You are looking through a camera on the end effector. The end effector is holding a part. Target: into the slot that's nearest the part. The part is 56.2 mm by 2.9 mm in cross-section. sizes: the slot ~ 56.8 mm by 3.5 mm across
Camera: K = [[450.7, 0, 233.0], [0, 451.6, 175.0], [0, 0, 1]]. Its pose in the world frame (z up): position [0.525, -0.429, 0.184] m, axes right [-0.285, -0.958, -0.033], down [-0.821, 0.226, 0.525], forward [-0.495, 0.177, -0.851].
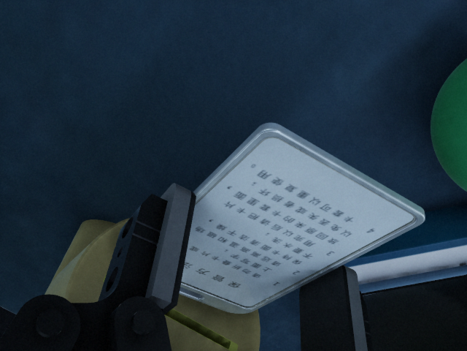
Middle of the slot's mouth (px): (174, 315)
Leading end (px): (183, 292)
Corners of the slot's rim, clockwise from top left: (115, 277), (230, 341), (228, 349), (111, 285)
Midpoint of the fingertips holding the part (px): (253, 249)
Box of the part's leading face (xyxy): [129, 268, 232, 314]
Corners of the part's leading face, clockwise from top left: (131, 268), (232, 307), (231, 314), (129, 275)
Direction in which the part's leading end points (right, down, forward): [-0.54, 0.50, 0.68]
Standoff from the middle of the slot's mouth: 8 mm
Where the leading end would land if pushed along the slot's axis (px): (174, 297)
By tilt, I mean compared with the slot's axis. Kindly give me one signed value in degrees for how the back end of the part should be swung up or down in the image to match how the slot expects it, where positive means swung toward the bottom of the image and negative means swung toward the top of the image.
+5°
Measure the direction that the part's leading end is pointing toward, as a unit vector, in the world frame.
[-0.59, 0.75, -0.30]
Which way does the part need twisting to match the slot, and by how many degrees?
Clockwise, 7°
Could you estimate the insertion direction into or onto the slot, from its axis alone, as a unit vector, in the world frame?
[-0.53, 0.77, -0.36]
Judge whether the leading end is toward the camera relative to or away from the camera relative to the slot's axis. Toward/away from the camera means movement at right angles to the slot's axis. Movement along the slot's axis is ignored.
Away
